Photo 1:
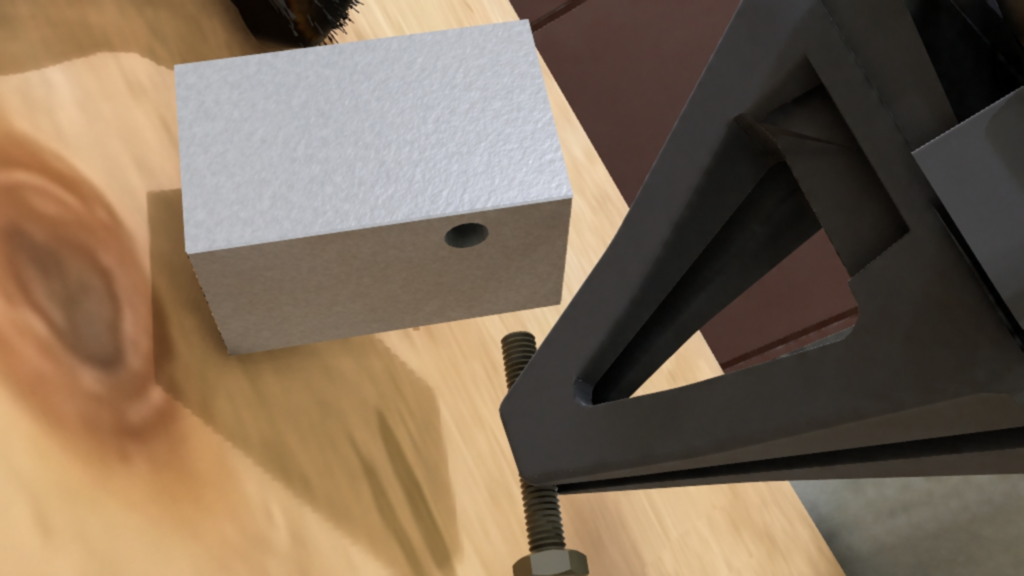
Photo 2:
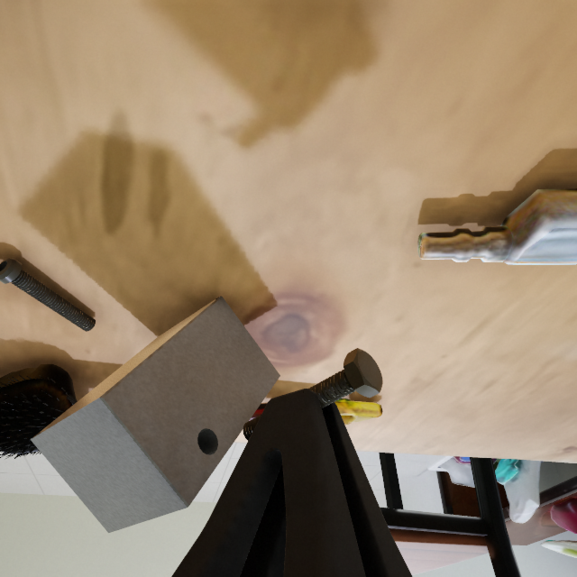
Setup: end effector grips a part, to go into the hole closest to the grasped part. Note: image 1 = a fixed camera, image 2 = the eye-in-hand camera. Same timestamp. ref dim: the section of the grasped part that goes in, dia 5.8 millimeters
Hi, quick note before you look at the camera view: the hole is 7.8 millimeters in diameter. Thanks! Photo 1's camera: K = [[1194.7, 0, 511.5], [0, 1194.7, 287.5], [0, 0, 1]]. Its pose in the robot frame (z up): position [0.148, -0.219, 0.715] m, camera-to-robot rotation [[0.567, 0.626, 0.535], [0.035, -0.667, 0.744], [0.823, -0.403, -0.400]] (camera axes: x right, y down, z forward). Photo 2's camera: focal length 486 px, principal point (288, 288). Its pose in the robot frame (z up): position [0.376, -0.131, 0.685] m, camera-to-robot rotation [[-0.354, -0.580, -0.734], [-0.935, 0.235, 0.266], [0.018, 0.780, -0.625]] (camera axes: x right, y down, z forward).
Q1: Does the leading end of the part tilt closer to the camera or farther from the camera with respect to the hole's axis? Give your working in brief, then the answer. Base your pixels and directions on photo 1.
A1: If it were straight, the part would be seen about 63° from end-on
It's seen about 66° from end-on
Its rear end leans 66 - 63 = 3° farther from the camera, so its leading end points closer to the camera
So: Closer

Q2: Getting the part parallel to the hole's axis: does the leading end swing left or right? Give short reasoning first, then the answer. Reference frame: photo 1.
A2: Leading end at (517, 337)
30 mm back along its center line: (542, 512)
If it were straight, that would be at (553, 507)
The difference has a component of 11.9 px left
At about 6.45 px/mm, that's 11.9 / 6.45 = 1.8 mm
Its rear end leans asin(1.8 / 30) = 3° that way, so its leading end points right
So: Left

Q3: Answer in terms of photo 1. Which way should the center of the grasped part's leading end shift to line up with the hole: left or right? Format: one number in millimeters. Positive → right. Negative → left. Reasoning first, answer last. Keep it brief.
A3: Leading end at (517, 337), hole at (466, 235)
Gap along the axis ≈ 21.4 mm
Pushed straight in, it lands at (494, 230)
Its miss has a component of 28.6 px right
Scale that way ≈ 5.71 px/mm
Offset = 28.6 / 5.71 = 5.0 mm
So: -5.0
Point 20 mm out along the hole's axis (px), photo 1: (486, 335)
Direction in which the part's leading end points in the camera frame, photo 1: [-0.13, -0.89, 0.44]
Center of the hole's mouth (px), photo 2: (208, 441)
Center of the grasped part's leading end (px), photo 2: (249, 432)
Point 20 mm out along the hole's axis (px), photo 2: (253, 422)
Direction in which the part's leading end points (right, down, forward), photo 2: [-0.72, 0.50, 0.48]
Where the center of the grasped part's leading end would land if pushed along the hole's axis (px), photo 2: (199, 453)

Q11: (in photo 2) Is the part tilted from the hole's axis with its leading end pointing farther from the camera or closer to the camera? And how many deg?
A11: Closer, 2°

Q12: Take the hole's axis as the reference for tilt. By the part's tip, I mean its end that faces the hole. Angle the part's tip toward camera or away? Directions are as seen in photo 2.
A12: away
